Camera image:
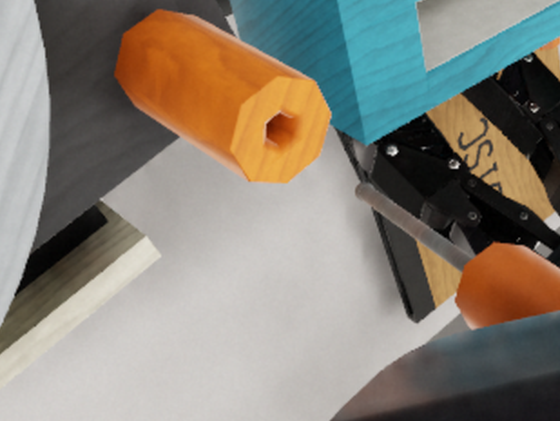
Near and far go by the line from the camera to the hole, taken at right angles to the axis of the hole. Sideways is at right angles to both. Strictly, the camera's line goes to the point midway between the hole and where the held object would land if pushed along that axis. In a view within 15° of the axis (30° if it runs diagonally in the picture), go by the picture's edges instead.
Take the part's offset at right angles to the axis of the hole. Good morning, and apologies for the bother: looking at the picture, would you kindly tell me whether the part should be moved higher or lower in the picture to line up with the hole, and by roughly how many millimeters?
Higher, by 1.7 mm

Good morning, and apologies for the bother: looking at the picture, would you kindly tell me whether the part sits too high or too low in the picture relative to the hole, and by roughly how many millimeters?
Too low, by 1.7 mm

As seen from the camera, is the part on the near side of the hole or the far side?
far

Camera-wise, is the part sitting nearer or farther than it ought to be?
farther

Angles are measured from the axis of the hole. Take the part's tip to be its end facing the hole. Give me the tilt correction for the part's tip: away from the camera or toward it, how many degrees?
Toward the camera, 15°

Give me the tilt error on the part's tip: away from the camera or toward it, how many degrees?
Away from the camera, 15°
